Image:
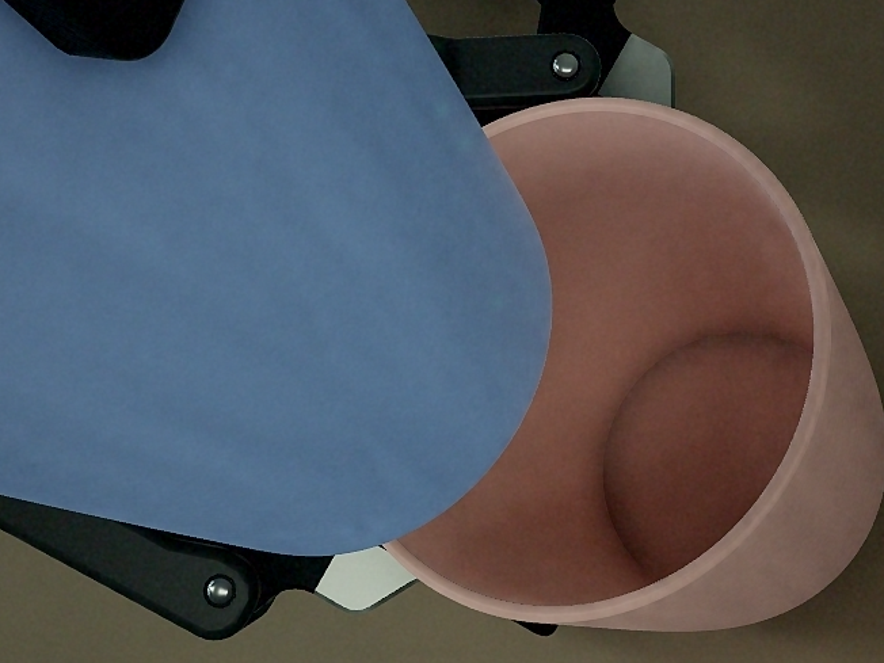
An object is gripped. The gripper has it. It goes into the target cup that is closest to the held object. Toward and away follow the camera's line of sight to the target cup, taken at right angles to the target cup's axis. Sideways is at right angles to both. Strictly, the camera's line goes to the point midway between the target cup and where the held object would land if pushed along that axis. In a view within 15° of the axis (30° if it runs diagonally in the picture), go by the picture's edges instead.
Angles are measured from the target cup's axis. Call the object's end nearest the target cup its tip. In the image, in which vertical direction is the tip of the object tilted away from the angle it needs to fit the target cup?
Down

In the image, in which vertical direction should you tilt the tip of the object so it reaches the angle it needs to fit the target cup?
Up

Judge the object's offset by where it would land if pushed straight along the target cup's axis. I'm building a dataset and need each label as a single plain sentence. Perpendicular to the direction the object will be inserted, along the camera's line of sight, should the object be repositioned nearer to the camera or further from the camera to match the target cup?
It should be repositioned nearer to the camera.

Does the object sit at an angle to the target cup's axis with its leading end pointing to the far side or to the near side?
Near side

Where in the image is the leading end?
(367, 352)

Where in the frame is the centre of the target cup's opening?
(560, 347)

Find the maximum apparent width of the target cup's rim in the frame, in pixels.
511

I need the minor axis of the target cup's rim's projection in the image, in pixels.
456

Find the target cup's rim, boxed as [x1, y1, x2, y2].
[337, 111, 812, 605]

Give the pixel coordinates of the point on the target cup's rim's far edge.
(375, 241)

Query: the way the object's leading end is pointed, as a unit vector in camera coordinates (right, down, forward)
[0.45, 0.42, 0.79]

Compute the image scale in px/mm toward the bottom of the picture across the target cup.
6.8

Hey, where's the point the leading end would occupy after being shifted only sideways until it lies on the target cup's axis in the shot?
(470, 286)

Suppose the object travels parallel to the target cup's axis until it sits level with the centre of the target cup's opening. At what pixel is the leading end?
(468, 404)
